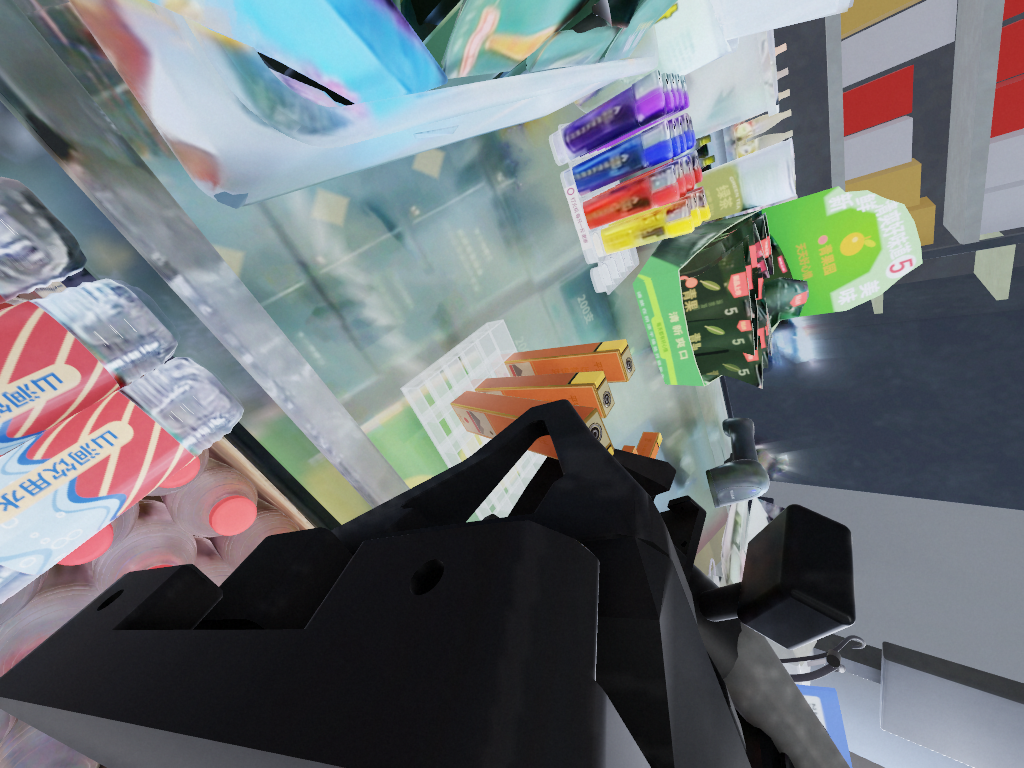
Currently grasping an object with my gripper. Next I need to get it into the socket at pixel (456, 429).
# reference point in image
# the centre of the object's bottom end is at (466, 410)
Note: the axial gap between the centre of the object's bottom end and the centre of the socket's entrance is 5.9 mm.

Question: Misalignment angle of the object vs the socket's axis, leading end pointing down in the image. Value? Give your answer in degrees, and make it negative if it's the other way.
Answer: -6

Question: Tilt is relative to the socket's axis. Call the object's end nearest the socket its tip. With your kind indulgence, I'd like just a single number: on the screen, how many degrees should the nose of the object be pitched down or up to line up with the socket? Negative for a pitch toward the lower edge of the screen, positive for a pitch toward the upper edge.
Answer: -6°

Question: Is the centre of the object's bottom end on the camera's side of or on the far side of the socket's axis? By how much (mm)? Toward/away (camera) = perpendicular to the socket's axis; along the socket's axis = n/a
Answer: Far side, 1 mm

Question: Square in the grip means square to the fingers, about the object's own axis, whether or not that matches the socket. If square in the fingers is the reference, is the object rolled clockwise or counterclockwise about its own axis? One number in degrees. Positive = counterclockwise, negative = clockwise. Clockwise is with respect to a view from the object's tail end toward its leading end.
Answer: +1

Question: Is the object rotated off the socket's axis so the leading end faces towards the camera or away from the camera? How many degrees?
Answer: Away, 11 degrees

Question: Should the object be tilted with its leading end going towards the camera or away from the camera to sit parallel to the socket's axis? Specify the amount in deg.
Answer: Towards, 11 degrees

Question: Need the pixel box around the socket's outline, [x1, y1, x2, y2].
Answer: [439, 405, 472, 452]

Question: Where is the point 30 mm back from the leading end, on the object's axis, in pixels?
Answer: (502, 418)

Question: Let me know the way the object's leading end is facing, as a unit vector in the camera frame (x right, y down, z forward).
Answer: [-0.60, -0.05, 0.80]

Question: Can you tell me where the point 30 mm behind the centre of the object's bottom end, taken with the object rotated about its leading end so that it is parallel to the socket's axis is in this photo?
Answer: (512, 412)

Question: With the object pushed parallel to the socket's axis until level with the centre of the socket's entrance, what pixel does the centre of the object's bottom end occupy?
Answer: (458, 410)
